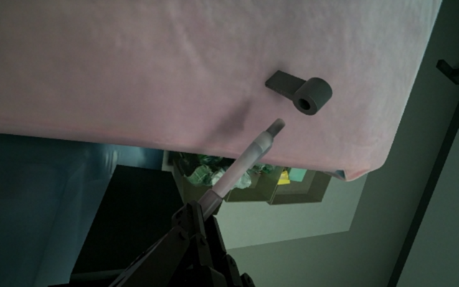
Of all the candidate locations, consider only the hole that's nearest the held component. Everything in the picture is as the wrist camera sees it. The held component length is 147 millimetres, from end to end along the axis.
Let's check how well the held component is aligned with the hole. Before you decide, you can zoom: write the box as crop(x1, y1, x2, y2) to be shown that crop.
crop(230, 70, 330, 170)
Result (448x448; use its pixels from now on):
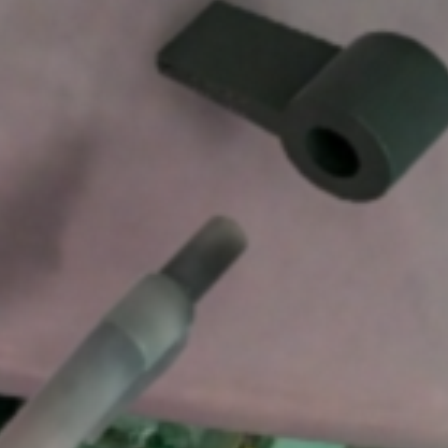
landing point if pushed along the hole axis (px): [325, 134]
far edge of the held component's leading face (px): [221, 239]
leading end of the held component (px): [230, 230]

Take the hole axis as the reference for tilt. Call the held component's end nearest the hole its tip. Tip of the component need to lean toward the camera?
Yes
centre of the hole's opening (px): [331, 153]

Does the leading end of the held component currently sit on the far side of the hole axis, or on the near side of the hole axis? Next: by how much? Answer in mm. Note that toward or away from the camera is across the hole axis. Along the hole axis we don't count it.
3 mm to the near side

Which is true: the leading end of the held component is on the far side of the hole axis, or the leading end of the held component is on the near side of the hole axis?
near side
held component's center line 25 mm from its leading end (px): [159, 309]
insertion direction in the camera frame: [0.71, -0.68, 0.17]
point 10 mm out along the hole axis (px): [303, 181]
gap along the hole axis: 33 mm

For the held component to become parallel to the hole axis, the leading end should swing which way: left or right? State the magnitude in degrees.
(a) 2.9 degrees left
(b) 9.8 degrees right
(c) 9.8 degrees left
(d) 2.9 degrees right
d

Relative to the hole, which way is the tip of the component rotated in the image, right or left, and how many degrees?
Left, 2.9 degrees
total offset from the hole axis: 5 mm
